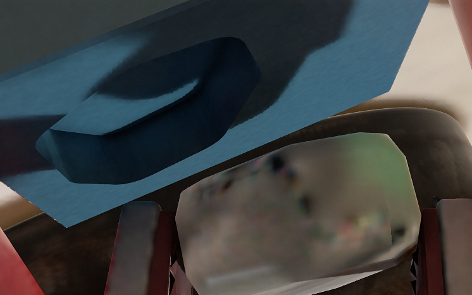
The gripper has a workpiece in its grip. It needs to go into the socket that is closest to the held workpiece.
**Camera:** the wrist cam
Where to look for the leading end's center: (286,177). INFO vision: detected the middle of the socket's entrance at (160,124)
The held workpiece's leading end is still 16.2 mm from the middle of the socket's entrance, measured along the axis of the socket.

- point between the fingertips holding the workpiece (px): (300,235)
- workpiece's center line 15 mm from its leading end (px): (309,273)
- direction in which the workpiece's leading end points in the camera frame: [-0.23, -0.96, 0.19]
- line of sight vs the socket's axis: 69.8°
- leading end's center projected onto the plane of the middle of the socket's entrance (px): (243,84)
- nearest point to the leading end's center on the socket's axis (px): (201,217)
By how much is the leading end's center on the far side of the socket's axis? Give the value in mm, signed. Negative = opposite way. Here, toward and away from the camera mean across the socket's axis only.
-1.4
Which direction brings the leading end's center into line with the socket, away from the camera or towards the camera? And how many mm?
away, 1.4 mm
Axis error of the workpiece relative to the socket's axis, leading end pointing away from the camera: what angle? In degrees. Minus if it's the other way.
-0.1
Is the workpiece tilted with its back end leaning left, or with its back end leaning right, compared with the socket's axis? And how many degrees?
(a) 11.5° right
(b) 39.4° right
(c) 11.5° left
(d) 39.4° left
c
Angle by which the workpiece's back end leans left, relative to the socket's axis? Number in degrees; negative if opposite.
11.5
